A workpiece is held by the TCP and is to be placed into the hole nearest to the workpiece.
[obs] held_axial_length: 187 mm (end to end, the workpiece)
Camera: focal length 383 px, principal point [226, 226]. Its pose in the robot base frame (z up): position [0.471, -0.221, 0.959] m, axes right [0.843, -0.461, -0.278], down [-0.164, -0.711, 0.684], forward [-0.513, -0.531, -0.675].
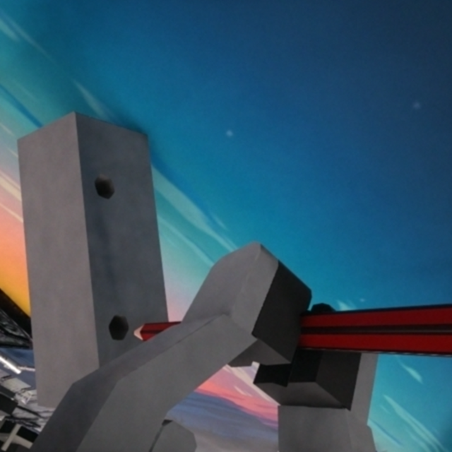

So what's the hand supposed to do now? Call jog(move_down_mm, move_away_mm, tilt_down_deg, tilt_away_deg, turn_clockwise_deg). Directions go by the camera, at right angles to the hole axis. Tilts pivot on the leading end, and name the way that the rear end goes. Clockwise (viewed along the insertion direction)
jog(-2.3, -0.1, 0, 27, 0)
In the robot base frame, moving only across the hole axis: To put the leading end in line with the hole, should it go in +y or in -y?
+y
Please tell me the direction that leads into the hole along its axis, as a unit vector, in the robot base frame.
[-1.00, 0.00, 0.00]
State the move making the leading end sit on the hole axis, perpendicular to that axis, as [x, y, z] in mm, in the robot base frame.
[0.0, 1.4, -1.8]
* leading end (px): [133, 332]
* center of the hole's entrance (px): [119, 327]
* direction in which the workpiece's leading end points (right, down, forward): [-0.51, 0.23, 0.83]
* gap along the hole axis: 8.4 mm
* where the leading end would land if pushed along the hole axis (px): [119, 333]
